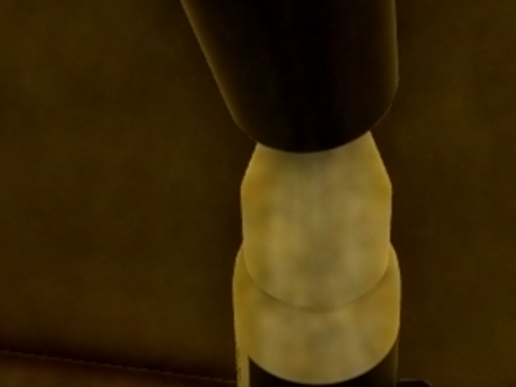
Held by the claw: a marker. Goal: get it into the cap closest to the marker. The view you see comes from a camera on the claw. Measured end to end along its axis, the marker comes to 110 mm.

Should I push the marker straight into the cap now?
No. Tilt the marker's rear end 10 degrees right and 4 degrees away from the camera, pivoting on its leading end. Then guide it straight in.
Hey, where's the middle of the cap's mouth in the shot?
(313, 89)
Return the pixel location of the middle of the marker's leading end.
(315, 110)
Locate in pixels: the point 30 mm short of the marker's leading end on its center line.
(316, 326)
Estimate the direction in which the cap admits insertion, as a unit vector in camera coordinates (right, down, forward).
[-0.18, -0.67, -0.72]
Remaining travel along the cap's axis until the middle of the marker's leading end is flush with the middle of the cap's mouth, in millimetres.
2.3 mm
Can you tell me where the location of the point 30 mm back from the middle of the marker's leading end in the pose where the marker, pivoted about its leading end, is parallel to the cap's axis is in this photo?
(361, 301)
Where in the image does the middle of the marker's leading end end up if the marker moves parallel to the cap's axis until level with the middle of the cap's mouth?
(311, 92)
